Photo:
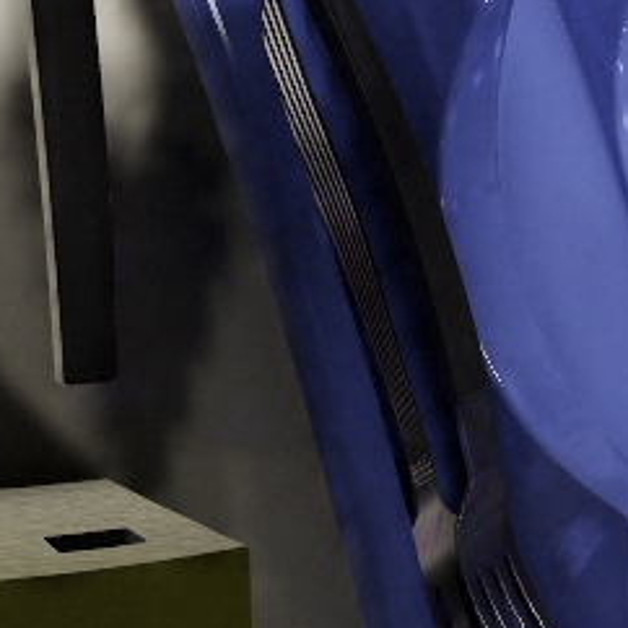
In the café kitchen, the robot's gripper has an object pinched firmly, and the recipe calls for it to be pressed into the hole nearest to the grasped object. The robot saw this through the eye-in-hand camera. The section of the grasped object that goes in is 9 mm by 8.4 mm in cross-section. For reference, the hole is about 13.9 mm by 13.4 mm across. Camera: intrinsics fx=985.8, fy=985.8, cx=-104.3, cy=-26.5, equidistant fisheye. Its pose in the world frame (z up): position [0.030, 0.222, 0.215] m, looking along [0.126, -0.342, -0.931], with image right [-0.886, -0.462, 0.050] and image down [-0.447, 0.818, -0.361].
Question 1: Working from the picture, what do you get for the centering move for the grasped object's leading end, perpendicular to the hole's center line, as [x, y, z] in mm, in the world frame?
[-0.3, -0.2, -1.2]

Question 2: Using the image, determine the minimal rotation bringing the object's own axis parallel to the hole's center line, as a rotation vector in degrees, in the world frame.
[1, 1, 0]

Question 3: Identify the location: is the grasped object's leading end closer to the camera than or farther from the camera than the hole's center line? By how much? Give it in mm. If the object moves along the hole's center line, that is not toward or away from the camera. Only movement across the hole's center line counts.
closer, 1.3 mm

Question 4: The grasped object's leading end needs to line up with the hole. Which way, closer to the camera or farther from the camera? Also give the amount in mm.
farther, 1.3 mm

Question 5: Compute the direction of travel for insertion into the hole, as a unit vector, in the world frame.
[-0.50, 0.87, 0.00]
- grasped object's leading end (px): (86, 382)
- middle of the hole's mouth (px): (94, 540)
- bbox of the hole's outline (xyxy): [42, 527, 149, 553]
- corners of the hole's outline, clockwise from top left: (42, 537), (126, 527), (149, 542), (59, 553)
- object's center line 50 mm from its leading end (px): (64, 72)
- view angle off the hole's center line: 78°
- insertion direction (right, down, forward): [0.04, 0.93, -0.36]
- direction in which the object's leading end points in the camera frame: [0.04, 0.94, -0.34]
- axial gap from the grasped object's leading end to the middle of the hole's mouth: 25.9 mm
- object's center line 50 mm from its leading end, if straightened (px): (62, 73)
